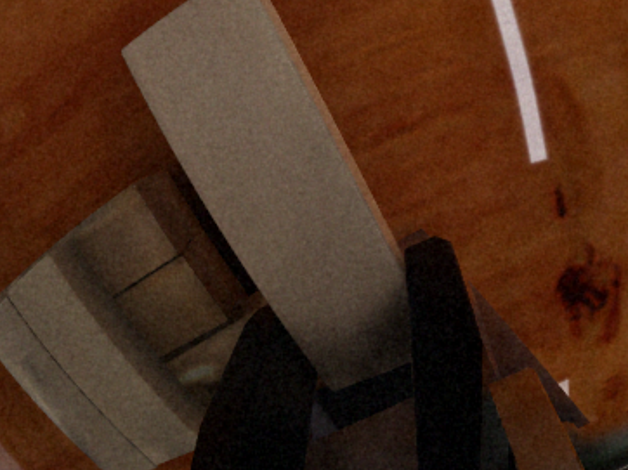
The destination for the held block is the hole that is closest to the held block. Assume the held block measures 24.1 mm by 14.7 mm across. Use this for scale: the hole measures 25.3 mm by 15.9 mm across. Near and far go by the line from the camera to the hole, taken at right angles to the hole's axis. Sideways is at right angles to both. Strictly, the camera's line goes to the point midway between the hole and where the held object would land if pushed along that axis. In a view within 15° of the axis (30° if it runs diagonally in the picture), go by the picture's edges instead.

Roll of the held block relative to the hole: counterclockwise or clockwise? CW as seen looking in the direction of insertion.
clockwise
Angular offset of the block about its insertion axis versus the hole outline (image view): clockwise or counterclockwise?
clockwise
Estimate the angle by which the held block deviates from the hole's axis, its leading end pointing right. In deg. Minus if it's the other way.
1
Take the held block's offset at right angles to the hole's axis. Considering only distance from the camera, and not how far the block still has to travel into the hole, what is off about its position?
It is too far from the camera
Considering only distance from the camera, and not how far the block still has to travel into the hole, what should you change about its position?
Move it closer to the camera
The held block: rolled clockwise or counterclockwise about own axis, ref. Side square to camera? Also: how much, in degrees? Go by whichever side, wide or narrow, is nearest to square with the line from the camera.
clockwise, 16°
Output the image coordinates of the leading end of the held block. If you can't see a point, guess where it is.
[383, 351]
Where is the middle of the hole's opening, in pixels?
[362, 392]
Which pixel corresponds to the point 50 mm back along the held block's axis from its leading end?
[257, 134]
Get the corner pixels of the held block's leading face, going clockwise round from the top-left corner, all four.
[335, 350], [430, 310], [442, 350], [332, 393]
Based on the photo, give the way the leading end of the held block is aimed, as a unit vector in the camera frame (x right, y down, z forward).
[0.43, 0.82, 0.38]
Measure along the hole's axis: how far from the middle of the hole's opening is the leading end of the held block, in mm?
6 mm
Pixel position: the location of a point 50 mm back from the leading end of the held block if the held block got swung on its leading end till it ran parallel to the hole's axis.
[261, 132]
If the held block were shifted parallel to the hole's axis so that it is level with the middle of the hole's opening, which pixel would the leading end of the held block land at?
[394, 368]
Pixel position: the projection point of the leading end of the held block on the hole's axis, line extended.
[350, 375]
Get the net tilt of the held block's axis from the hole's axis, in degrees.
1°
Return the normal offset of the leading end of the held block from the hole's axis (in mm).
9 mm
